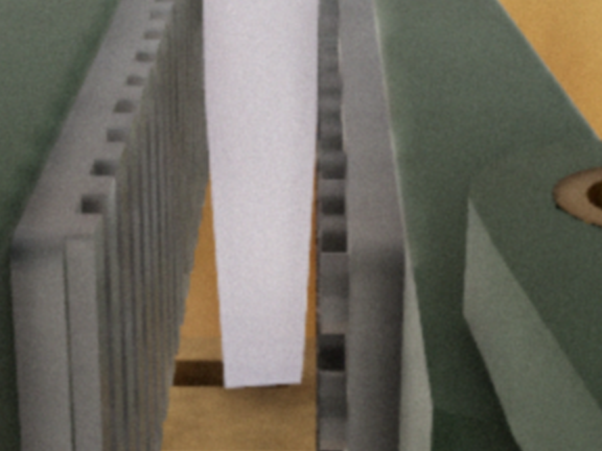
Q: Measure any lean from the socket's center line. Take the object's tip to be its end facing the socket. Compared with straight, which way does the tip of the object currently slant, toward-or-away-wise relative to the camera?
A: Away from the camera
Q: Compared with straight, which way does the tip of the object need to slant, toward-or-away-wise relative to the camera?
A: Toward the camera
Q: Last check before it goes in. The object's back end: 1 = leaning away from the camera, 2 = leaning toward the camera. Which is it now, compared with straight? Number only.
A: 2
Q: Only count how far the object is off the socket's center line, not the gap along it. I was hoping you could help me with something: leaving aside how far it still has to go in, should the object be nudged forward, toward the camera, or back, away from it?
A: back
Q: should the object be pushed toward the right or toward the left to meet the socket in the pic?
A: toward the left
